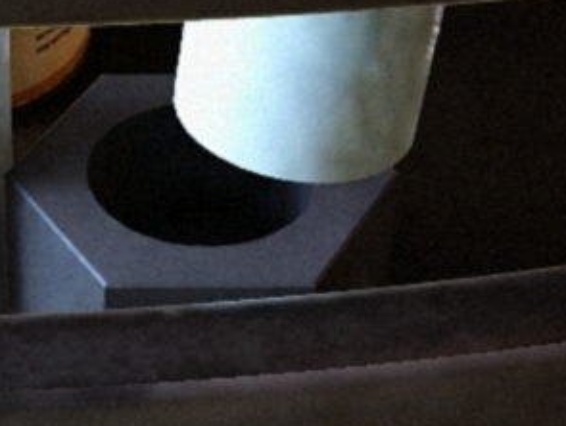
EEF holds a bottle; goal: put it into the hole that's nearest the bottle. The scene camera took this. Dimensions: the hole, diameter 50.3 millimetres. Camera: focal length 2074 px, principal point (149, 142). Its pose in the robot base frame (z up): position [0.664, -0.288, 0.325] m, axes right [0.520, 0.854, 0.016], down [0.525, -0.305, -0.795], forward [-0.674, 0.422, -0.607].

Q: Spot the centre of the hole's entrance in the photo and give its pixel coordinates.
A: (202, 171)

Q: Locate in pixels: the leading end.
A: (294, 110)

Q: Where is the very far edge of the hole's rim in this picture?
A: (208, 103)

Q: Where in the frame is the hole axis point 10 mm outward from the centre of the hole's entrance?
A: (203, 135)

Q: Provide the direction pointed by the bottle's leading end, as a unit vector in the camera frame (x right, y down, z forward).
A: [-0.12, 0.81, 0.57]

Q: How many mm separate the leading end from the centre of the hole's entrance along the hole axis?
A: 31.7 mm

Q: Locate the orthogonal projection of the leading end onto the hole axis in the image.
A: (207, 52)

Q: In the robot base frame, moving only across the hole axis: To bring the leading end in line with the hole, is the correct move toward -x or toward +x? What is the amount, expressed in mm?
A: -x, 26.1 mm

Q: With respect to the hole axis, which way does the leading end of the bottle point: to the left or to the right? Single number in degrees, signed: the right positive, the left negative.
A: -5.6

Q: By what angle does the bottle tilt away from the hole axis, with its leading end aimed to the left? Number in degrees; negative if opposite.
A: 5.6

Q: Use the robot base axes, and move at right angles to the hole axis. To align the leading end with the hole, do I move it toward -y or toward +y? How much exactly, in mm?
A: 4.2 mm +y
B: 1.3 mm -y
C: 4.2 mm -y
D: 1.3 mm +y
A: C

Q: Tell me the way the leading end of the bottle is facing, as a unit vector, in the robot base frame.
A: [-0.02, -0.11, -0.99]

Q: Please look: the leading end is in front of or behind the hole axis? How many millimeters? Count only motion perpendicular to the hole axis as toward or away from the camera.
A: in front, 18.8 mm

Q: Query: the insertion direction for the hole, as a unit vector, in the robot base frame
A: [0.00, 0.00, -1.00]

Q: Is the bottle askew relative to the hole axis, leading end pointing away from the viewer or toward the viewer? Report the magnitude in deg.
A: toward, 2.7°

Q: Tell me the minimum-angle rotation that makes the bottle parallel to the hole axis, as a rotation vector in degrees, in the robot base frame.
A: [6, -1, 0]
